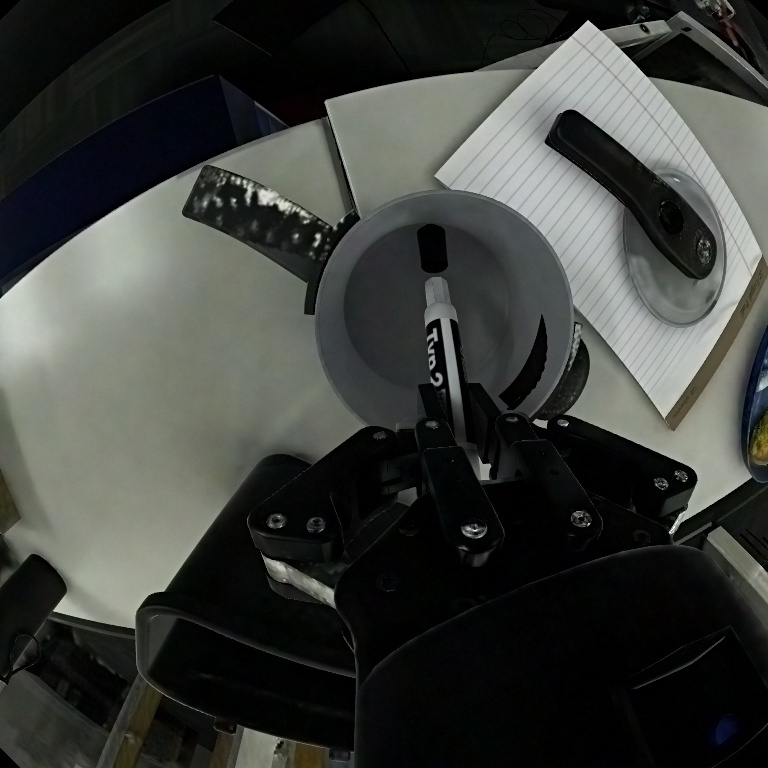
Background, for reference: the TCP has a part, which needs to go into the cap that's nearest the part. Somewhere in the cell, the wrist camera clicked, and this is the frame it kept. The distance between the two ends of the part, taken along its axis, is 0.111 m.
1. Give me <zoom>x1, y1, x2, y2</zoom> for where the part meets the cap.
<zoom>360, 210, 520, 370</zoom>
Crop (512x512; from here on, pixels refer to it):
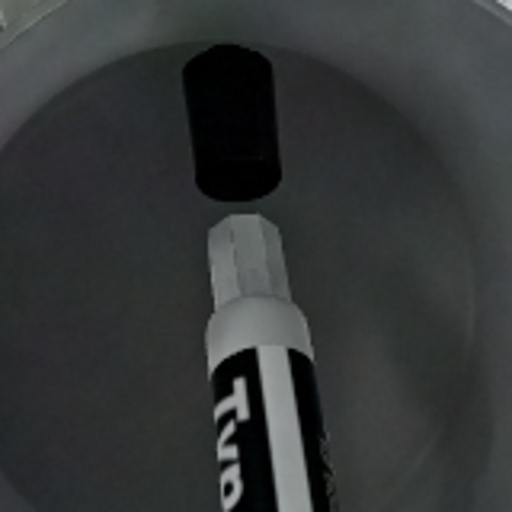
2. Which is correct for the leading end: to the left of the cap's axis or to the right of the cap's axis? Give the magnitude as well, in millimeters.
0.5 mm left
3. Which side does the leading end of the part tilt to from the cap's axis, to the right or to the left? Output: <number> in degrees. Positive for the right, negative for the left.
-2
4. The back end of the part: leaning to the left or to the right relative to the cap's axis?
right
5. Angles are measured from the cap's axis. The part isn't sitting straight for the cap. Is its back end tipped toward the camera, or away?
Toward
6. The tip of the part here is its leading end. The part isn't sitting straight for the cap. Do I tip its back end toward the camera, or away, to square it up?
Away
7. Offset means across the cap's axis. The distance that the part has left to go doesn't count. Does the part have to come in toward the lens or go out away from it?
out
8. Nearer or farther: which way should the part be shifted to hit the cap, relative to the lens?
Farther
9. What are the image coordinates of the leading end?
(242, 238)
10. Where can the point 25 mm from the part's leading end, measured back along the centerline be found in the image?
(259, 351)
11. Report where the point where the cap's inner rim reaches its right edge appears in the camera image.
(275, 177)
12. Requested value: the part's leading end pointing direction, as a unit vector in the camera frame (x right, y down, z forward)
[-0.03, -0.88, 0.46]
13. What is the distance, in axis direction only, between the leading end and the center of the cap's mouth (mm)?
14.6
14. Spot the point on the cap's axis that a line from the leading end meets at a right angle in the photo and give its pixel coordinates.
(246, 249)
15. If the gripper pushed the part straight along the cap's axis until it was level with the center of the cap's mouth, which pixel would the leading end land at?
(235, 169)
